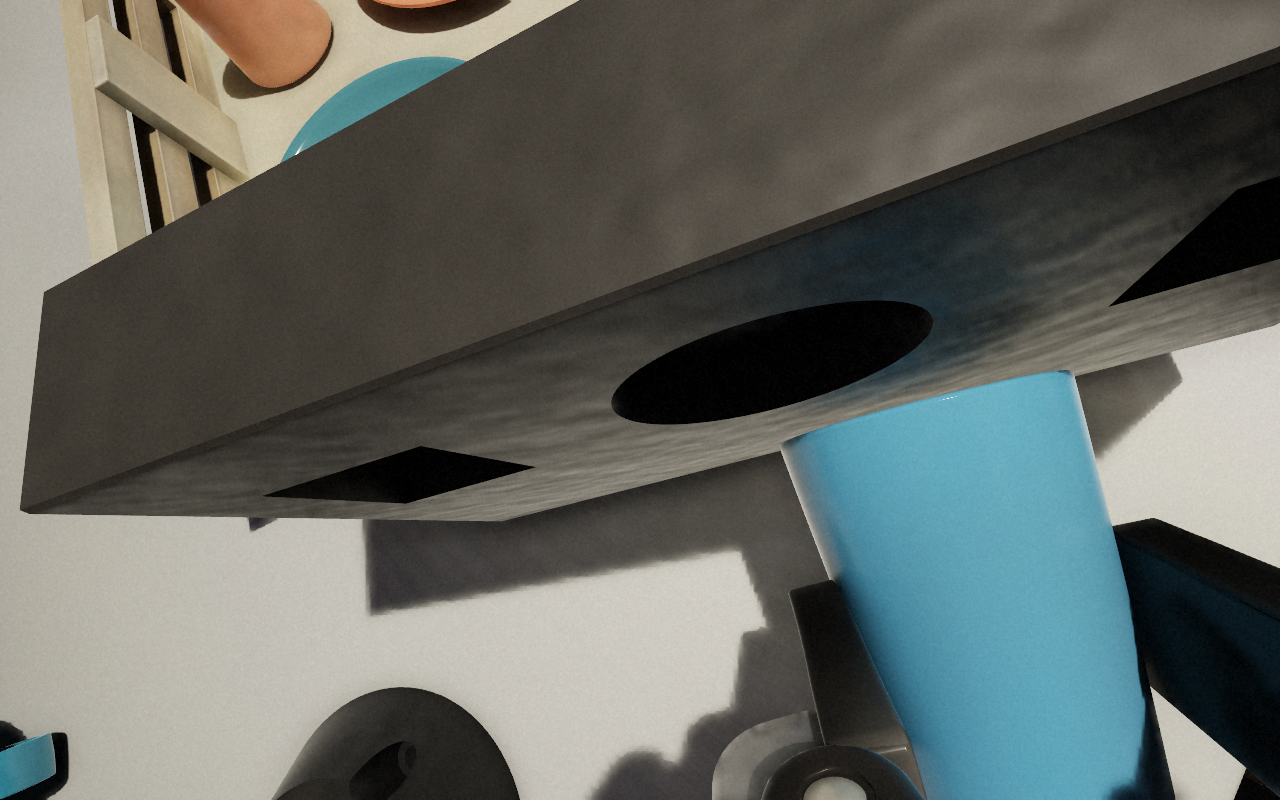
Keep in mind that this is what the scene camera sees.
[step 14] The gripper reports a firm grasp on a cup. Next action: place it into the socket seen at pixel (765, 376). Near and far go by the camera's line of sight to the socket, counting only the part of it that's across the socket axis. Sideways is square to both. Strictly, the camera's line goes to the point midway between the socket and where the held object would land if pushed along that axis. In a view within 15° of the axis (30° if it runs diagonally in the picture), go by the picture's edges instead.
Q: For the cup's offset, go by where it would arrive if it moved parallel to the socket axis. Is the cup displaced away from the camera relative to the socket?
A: Yes

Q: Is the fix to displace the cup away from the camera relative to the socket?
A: No

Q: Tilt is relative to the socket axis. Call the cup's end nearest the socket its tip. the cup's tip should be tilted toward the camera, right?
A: no

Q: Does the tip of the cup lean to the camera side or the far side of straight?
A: It leans to the camera side, by 6°.

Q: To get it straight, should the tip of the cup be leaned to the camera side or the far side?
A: Lean it 6° to the far side.

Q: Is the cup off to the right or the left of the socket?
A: It's off to the right.

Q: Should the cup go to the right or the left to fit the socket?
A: It should go to the left.

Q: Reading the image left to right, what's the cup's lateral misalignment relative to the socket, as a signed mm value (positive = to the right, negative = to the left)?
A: +17.4 mm
